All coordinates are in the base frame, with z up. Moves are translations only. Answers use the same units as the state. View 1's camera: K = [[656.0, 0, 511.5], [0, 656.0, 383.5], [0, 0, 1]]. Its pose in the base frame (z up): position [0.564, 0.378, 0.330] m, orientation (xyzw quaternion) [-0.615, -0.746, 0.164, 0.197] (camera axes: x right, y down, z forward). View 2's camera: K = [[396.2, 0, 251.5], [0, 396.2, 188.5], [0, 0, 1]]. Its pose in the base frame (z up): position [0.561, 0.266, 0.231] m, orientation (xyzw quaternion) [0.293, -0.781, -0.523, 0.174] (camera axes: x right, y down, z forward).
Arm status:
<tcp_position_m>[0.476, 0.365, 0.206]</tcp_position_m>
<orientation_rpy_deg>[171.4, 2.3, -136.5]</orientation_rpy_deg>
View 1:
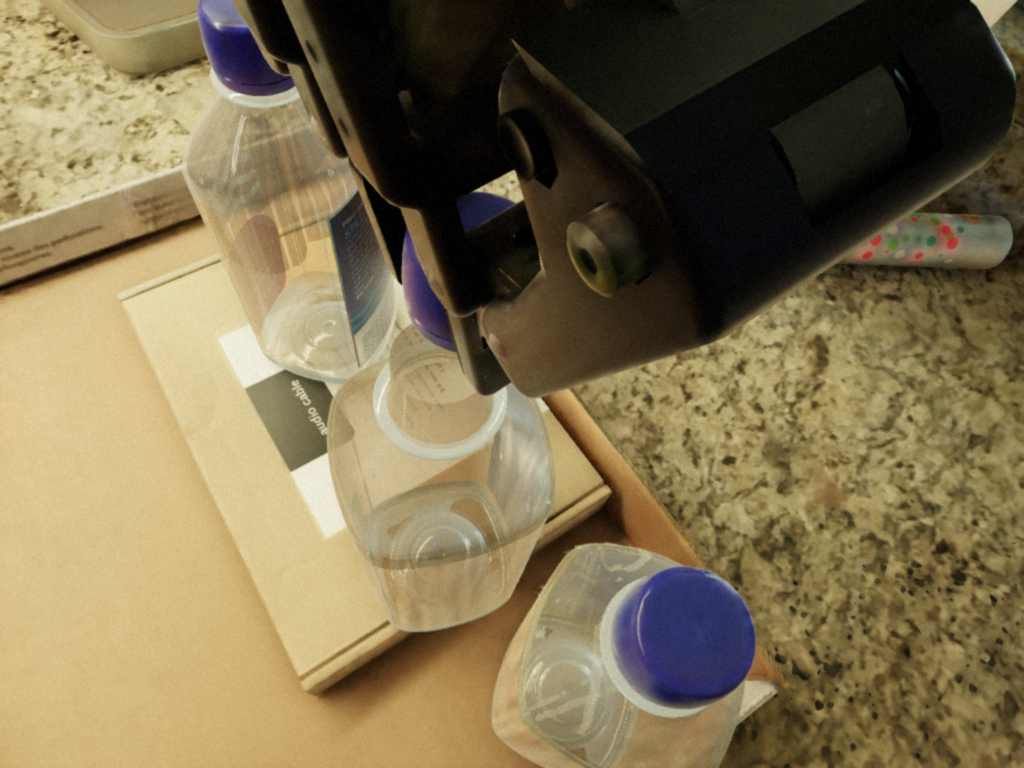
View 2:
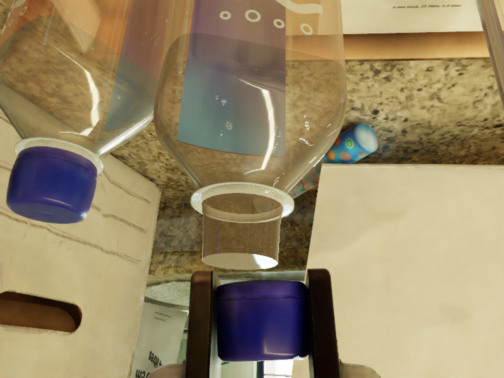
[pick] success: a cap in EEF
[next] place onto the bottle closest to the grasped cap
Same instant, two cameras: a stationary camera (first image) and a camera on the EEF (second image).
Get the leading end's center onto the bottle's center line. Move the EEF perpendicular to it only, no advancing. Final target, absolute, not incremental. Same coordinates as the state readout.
[0.489, 0.361, 0.206]
